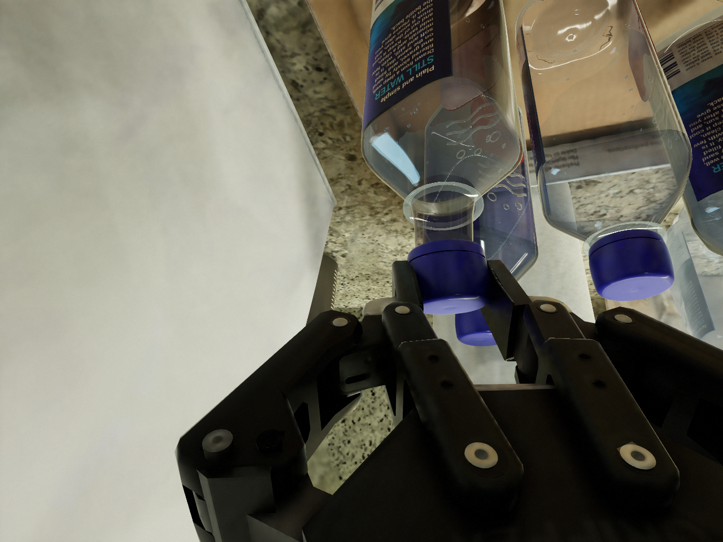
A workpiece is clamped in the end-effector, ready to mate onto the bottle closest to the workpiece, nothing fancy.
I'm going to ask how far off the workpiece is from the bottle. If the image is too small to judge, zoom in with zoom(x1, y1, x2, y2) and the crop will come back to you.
zoom(380, 200, 500, 320)
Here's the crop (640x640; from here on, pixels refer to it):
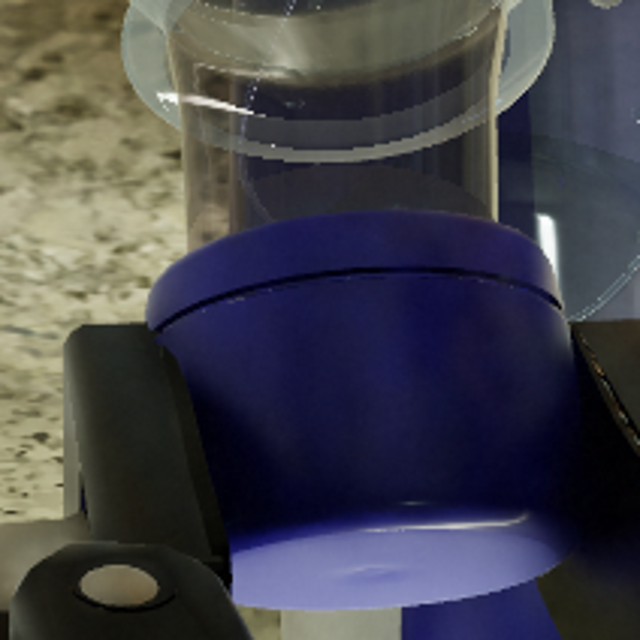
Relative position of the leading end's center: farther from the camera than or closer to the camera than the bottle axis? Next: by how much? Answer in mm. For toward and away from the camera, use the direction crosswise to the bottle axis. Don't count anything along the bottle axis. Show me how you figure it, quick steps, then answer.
Leading end at [345, 281], bottle at [340, 247]
Gap along the axis ≈ 4.5 mm
Pushed straight on, it lands at [343, 228]
Its miss has a component of 18.8 px closer to the camera
Scale that way ≈ 6.87 px/mm
Offset = 18.8 / 6.87 = 2.7 mm
So: closer, 2.7 mm
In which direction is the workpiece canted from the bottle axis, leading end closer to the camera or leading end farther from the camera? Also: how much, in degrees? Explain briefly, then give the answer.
If it were straight, the workpiece would be seen about 60° from end-on
It's seen about 70° from end-on
Its rear end leans 70 - 60 = 10° farther from the camera, so its leading end points closer to the camera
So: closer, 10°
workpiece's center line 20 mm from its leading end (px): [369, 547]
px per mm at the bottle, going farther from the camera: 6.8
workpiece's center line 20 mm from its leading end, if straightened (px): [352, 532]
